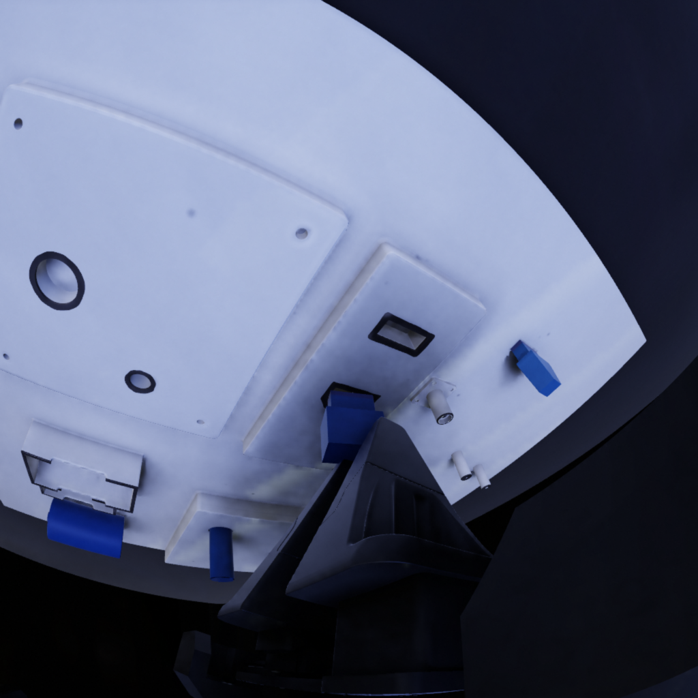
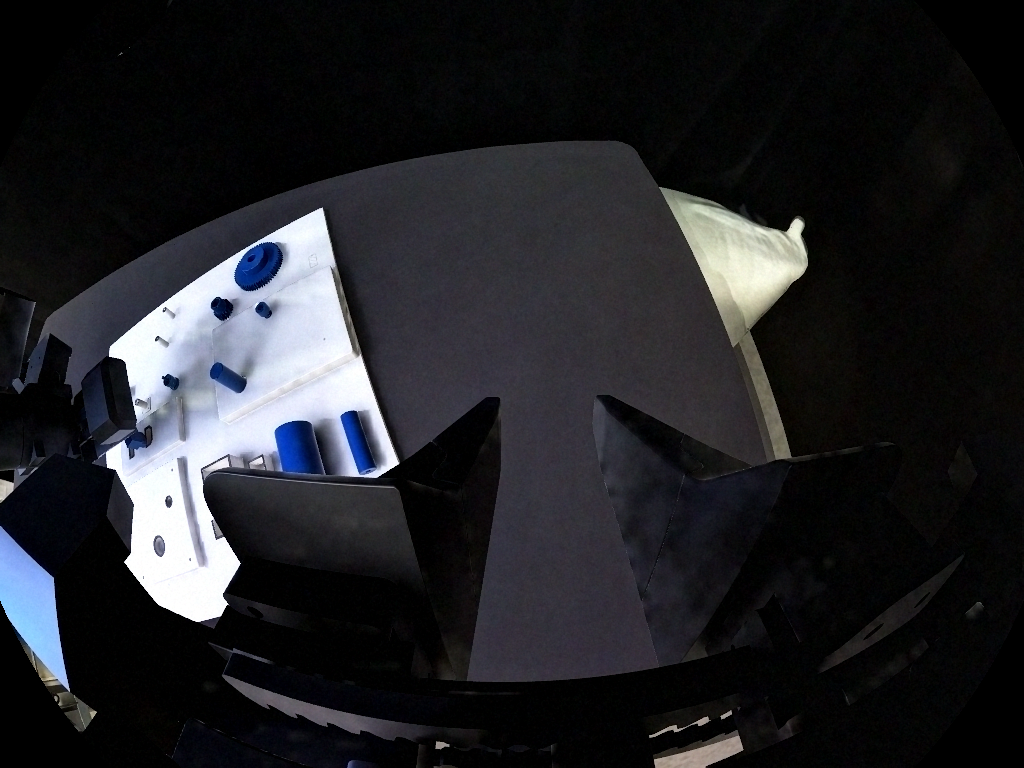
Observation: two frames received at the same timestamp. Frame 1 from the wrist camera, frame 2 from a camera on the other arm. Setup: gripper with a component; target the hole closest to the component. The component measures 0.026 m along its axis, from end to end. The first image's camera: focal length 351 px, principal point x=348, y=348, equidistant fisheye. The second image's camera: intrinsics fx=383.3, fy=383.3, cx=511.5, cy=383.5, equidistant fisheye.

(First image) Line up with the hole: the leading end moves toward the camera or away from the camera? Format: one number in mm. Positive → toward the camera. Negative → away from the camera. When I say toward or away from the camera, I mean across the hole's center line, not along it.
-6.1
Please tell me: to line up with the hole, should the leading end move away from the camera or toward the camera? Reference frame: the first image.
Away
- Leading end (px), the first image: x=349, y=399
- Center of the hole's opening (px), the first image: x=348, y=400
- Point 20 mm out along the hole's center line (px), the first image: x=358, y=440
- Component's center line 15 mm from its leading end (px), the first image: x=352, y=429
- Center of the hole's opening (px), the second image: x=148, y=435
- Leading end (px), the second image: x=143, y=439
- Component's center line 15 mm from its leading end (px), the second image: x=133, y=437
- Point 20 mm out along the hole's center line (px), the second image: x=135, y=431
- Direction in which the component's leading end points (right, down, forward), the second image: [-0.06, 0.24, 0.97]
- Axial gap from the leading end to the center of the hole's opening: 4.6 mm
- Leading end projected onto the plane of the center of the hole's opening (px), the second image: x=146, y=440
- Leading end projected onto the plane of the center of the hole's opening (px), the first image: x=347, y=391
